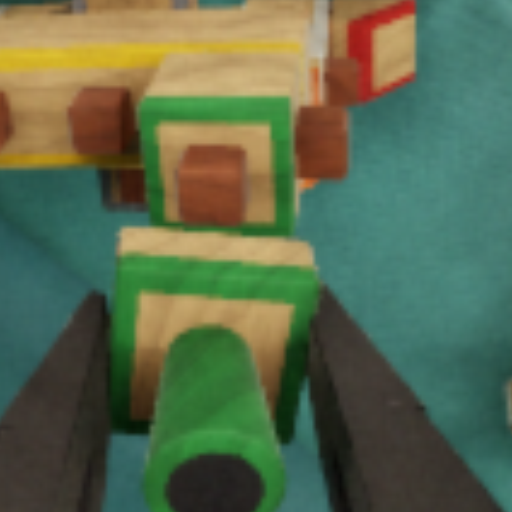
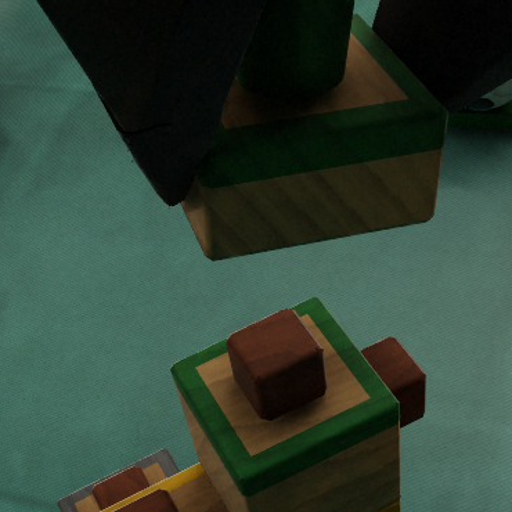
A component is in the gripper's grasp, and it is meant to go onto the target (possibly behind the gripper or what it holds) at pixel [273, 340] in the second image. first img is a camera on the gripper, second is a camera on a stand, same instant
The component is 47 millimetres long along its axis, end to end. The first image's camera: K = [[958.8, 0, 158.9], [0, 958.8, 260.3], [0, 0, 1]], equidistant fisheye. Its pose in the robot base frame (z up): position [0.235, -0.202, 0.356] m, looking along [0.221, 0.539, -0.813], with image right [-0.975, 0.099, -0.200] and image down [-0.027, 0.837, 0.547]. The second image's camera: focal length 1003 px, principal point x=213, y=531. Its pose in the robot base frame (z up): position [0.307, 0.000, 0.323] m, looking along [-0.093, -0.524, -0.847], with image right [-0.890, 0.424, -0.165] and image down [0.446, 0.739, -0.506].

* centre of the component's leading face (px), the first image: x=206, y=314
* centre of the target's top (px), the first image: x=208, y=201
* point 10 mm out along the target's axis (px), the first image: x=200, y=227
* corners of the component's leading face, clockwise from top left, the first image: x=120, y=223, x=310, y=238, x=283, y=396, x=109, y=383
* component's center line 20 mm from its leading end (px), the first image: x=209, y=378
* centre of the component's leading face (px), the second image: x=287, y=186
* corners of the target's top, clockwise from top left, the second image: x=223, y=332, x=289, y=301, x=324, y=348, x=256, y=381
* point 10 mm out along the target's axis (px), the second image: x=266, y=299
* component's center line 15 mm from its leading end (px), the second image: x=289, y=79
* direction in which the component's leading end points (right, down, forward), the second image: [0.04, 0.67, 0.75]
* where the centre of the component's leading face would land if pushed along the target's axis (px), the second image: x=307, y=342
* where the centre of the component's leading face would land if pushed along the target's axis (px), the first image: x=232, y=216
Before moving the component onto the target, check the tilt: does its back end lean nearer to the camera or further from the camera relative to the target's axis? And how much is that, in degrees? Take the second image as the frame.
10 degrees further
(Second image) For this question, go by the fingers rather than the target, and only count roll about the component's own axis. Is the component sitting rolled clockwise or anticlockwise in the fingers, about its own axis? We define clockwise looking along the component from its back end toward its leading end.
clockwise
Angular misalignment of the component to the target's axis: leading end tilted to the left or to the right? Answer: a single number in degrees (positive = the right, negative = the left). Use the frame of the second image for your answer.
-8
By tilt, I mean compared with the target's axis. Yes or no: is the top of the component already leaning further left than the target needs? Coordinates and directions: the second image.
no
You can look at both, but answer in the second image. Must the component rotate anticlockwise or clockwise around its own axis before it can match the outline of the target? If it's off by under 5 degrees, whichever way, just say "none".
anticlockwise
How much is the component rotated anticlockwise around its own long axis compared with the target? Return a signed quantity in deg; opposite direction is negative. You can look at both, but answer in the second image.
-10
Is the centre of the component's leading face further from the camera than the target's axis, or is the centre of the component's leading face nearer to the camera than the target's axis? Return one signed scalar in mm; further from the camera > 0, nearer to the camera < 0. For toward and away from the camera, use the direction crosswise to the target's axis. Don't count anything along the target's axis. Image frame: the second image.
-1.6
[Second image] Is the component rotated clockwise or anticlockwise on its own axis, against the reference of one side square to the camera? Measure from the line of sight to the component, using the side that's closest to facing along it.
anticlockwise
